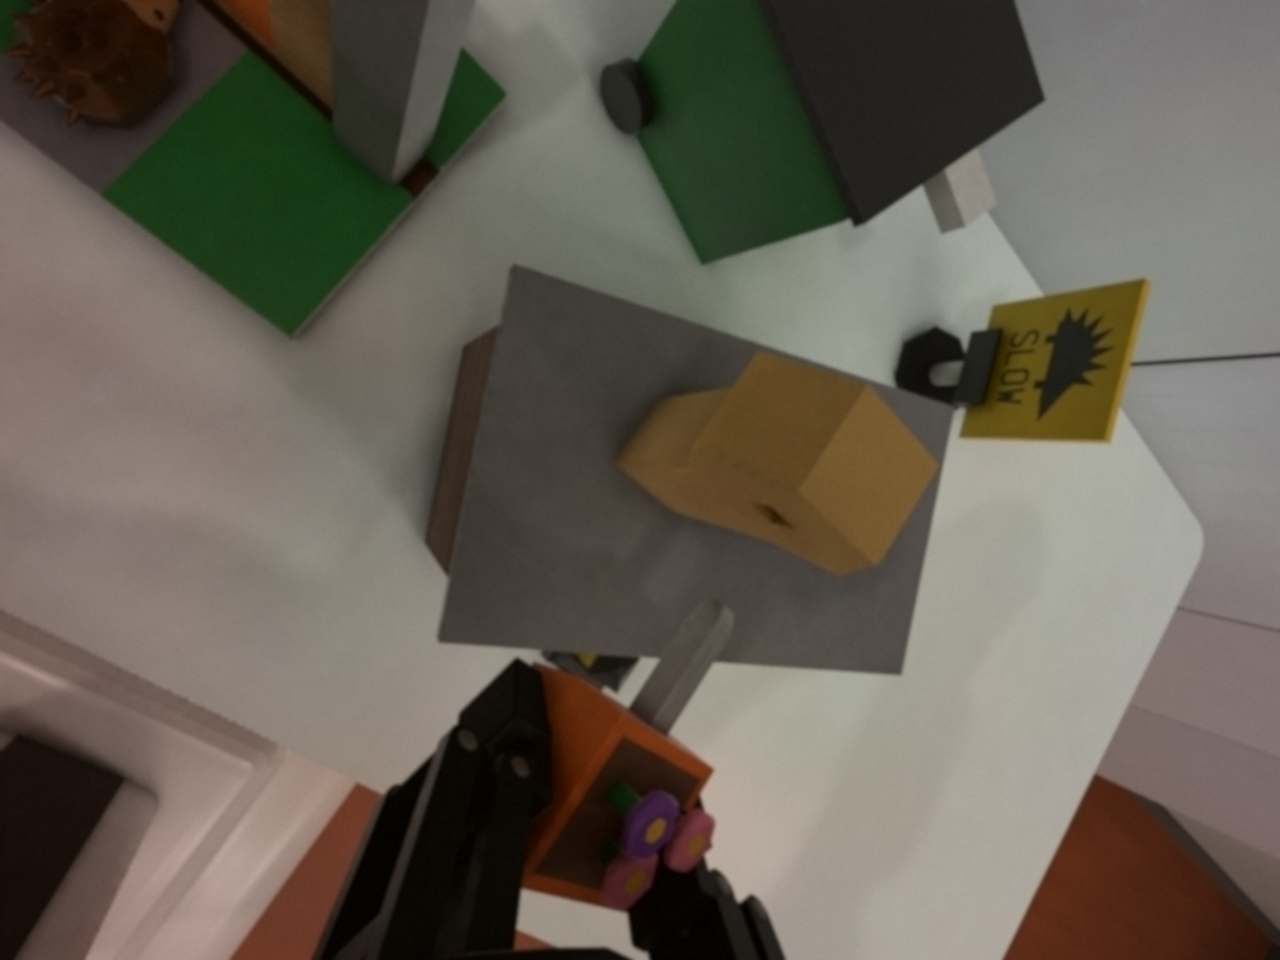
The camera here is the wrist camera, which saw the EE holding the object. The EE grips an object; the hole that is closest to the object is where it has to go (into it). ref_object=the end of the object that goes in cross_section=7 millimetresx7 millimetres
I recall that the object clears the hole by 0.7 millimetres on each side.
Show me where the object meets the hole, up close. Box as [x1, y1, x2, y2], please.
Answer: [560, 410, 880, 730]
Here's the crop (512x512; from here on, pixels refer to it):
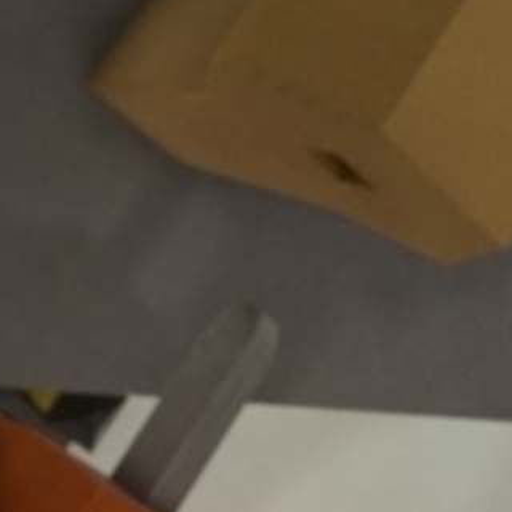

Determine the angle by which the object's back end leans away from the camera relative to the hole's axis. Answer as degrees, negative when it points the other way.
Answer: -2

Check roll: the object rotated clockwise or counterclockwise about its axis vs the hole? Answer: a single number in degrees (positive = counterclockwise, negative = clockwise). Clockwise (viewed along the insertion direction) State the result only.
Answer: -19

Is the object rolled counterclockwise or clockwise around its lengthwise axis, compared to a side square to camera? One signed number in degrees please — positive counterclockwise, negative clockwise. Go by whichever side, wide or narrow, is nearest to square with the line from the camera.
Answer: 36

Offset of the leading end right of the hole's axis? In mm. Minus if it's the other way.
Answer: 1.9

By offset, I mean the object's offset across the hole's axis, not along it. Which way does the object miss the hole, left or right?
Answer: right
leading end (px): [260, 312]
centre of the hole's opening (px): [337, 167]
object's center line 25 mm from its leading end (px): [152, 479]
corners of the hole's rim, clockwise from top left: [299, 145], [336, 153], [376, 190], [338, 181]
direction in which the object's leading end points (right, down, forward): [0.57, -0.79, 0.22]
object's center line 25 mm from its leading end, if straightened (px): [151, 478]
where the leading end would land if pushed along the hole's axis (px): [349, 175]
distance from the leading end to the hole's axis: 1.9 mm
